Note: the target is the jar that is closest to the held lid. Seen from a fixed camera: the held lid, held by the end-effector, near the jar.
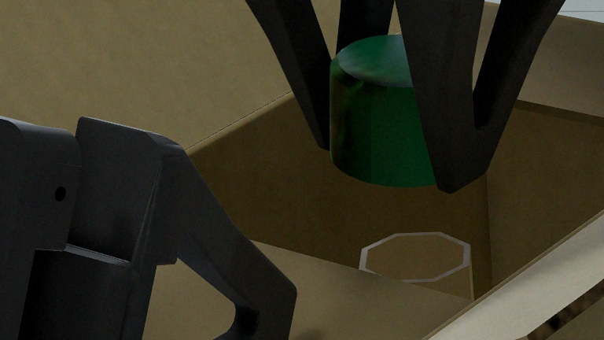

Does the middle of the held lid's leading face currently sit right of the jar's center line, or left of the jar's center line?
left
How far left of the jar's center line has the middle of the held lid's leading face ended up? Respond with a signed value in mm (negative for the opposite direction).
+1.6
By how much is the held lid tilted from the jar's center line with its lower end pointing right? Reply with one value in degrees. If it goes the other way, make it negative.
-5
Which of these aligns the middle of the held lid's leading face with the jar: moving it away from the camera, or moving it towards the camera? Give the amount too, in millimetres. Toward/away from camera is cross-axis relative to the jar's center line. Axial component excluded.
1.0 mm away
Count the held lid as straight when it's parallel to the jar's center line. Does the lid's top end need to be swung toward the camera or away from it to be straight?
The top end needs to be swung away from the camera.
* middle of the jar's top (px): [414, 256]
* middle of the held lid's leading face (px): [400, 154]
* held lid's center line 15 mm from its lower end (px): [401, 93]
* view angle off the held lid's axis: 64°
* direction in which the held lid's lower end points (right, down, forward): [0.00, 0.89, 0.45]
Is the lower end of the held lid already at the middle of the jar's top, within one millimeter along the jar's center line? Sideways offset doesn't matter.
no
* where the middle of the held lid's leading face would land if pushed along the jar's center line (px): [407, 258]
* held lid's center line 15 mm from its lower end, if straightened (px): [395, 92]
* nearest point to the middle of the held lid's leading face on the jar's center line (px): [407, 152]
